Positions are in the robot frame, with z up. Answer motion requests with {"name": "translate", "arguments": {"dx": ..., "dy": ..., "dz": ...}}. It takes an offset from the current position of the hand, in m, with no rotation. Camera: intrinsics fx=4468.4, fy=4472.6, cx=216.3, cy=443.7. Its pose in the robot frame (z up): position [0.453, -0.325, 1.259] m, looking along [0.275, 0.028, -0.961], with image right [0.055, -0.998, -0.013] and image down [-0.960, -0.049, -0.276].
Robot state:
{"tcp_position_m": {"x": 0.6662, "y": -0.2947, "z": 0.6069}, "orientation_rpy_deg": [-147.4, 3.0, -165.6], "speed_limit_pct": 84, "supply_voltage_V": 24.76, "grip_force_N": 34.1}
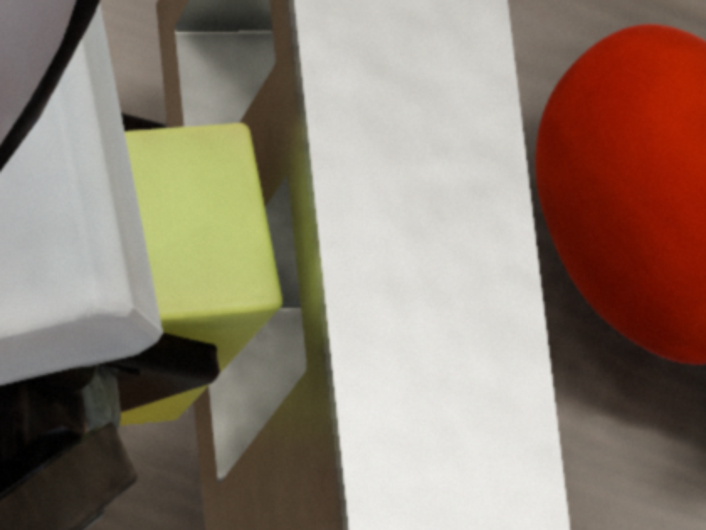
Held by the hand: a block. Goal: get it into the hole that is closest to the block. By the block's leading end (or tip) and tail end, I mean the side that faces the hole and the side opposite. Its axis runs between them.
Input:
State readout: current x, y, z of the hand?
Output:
{"x": 0.6662, "y": -0.2947, "z": 0.6069}
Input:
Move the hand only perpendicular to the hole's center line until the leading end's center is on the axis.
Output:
{"name": "translate", "arguments": {"dx": -0.0094, "dy": -0.0011, "dz": -0.0011}}
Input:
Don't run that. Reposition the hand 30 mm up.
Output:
{"name": "translate", "arguments": {"dx": 0.0000, "dy": 0.0000, "dz": 0.0300}}
